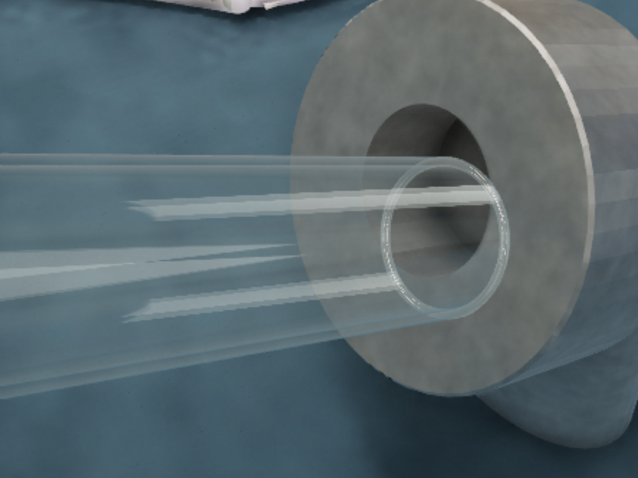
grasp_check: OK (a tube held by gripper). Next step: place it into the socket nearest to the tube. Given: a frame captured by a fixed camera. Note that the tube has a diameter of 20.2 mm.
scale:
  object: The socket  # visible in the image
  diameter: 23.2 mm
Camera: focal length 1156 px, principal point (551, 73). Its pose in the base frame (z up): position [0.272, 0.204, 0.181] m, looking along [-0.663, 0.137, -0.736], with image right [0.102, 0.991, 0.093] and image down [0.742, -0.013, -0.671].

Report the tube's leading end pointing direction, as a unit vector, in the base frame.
[-0.45, 0.65, -0.61]
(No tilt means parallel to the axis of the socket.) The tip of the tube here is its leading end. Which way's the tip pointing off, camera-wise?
Away from the camera.
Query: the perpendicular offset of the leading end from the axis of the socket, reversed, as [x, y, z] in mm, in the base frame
[-7.7, -6.1, -1.2]
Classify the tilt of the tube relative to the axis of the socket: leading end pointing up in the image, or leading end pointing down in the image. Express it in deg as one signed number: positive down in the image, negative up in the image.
3
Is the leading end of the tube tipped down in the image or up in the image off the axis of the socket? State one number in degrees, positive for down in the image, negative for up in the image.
3
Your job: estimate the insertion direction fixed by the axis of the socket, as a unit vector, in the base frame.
[-0.48, 0.70, -0.53]
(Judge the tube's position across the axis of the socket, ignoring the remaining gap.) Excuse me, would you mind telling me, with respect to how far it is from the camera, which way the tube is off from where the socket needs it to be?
Too near the camera
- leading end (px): (446, 237)
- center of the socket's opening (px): (423, 190)
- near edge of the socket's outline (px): (489, 179)
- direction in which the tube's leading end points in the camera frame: [0.55, 0.07, 0.84]
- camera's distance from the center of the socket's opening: 15.6 cm
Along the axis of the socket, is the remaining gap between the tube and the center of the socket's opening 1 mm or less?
no
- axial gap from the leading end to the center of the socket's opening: 0.0052 m
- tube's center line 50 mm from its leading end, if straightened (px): (75, 303)
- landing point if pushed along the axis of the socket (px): (473, 232)
